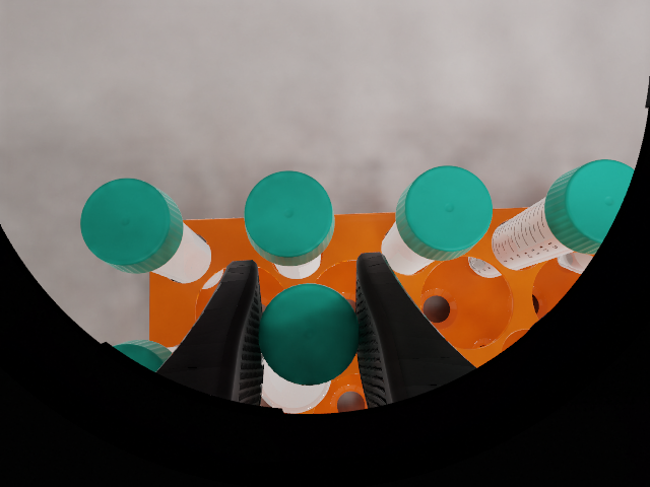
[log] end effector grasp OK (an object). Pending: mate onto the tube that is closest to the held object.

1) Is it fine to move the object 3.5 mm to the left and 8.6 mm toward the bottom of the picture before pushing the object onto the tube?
Yes. It's already straight, so go ahead.
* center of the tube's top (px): [293, 373]
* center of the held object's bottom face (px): [309, 333]
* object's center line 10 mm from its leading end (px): [308, 333]
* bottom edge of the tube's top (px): [293, 413]
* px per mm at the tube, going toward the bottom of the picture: 4.7
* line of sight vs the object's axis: 1°
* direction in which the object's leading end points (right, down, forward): [-0.01, 0.14, 0.99]
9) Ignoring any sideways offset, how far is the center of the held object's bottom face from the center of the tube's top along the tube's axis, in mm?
Can't tell exactly from nearly end-on: roughly 0 to 12 mm. A side view would settle it.
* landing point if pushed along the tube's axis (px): [309, 333]
